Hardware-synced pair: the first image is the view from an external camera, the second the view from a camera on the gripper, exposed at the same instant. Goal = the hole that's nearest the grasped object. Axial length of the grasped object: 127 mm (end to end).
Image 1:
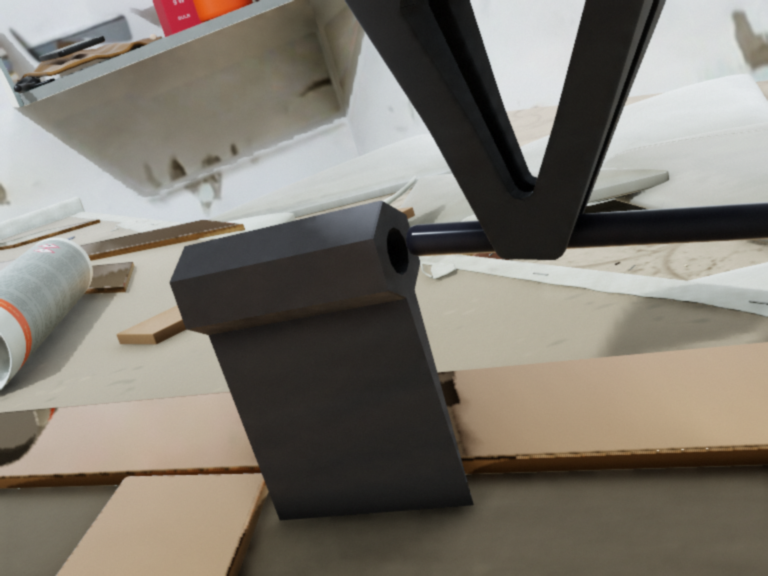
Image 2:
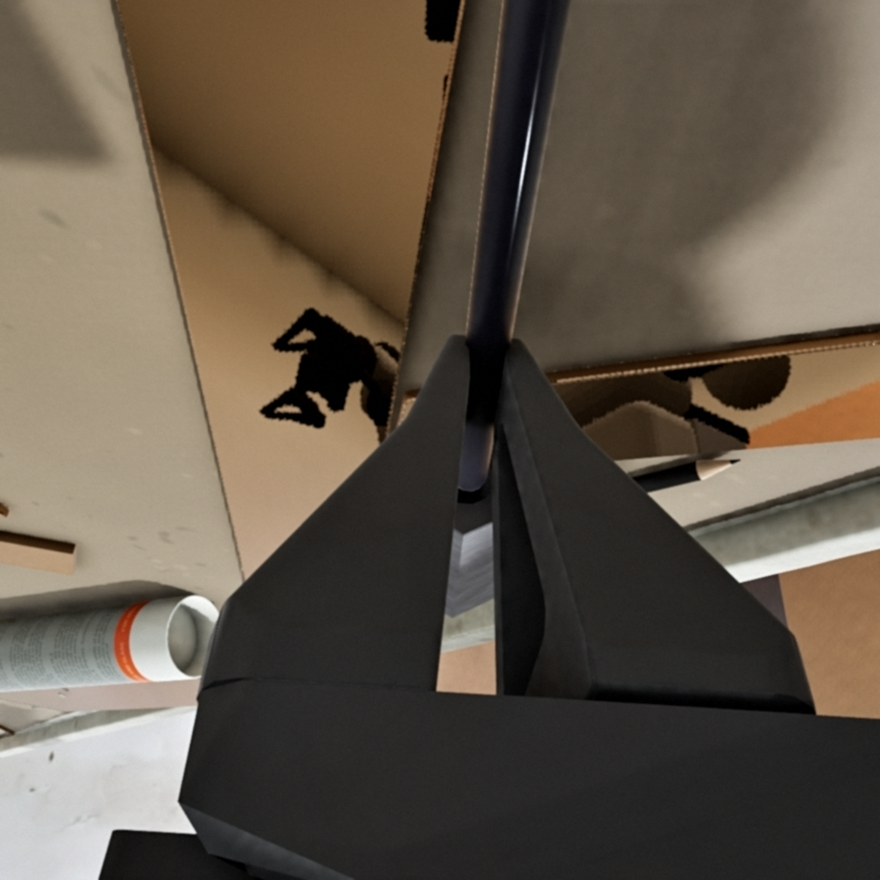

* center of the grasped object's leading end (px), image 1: (409, 240)
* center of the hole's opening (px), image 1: (397, 251)
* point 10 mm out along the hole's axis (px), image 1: (436, 243)
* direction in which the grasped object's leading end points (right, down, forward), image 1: [-0.91, 0.03, 0.41]
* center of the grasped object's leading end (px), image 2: (467, 479)
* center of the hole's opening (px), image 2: (466, 479)
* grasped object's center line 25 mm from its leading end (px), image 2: (479, 400)
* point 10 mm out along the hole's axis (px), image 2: (469, 456)
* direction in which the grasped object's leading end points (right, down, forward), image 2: [-0.05, 0.60, 0.80]
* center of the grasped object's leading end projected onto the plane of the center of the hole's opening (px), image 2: (466, 487)
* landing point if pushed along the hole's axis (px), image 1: (395, 243)
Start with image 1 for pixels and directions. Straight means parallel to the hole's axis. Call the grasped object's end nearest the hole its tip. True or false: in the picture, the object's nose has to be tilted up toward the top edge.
False
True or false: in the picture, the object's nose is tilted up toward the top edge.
True
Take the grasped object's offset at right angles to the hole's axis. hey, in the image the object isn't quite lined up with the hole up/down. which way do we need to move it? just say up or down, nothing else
down
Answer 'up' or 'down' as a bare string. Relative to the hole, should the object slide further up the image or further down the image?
down
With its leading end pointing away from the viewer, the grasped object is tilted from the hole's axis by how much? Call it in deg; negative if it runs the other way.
-1
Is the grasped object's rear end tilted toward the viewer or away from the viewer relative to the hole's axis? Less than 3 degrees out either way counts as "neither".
neither
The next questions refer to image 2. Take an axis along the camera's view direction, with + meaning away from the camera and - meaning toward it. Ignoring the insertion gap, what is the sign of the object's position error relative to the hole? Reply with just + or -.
-
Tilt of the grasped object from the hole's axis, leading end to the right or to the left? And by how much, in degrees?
0 degrees
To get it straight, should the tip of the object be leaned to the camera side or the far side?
Lean it 8° to the far side.
